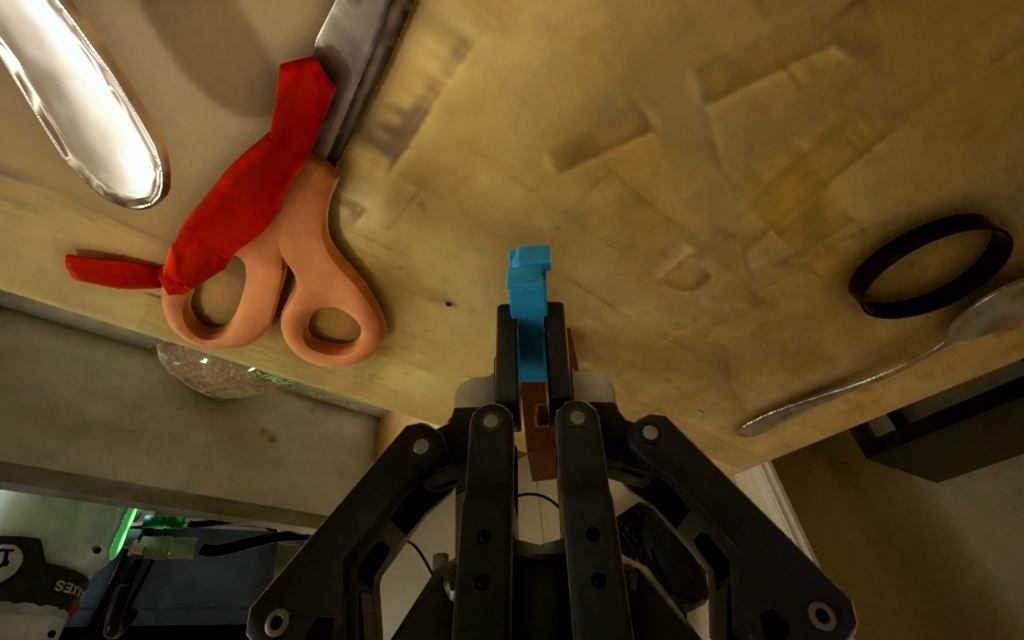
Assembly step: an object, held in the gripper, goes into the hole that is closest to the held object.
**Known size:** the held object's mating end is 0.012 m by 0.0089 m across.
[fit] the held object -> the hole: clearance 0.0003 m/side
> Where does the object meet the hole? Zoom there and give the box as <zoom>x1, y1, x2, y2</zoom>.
<zoom>440, 260, 630, 450</zoom>
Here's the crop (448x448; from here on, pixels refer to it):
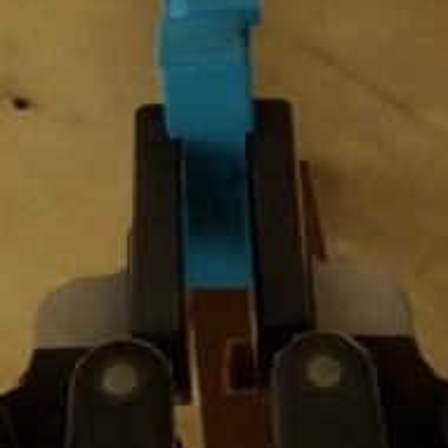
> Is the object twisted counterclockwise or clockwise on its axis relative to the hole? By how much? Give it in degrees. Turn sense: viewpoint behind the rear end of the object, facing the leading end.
6° clockwise
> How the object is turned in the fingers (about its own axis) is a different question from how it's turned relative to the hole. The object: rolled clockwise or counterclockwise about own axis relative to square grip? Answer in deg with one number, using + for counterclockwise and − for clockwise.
-1
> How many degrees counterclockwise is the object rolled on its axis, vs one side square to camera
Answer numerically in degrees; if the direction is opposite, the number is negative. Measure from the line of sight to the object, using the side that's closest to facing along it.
-3
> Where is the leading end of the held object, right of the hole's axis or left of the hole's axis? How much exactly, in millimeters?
5.0 mm left
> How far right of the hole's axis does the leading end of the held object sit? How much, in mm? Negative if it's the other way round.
-5.0
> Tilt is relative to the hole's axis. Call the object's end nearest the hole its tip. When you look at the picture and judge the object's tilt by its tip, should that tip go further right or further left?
The tip should go further right.
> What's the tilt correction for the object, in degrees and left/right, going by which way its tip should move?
2° right
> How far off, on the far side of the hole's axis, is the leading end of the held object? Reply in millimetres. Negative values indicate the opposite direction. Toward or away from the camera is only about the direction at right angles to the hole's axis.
2.7
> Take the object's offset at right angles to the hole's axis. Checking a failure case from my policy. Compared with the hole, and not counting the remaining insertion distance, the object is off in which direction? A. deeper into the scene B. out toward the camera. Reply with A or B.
A
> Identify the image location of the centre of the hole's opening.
x=262, y=363
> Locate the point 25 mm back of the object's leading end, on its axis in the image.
x=214, y=166
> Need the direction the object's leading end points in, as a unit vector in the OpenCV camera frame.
[0.08, 0.67, 0.74]
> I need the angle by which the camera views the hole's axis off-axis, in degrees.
29
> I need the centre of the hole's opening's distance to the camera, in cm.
20.3 cm
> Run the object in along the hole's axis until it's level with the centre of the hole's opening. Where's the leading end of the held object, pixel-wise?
x=233, y=352
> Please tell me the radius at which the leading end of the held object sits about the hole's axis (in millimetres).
5.6
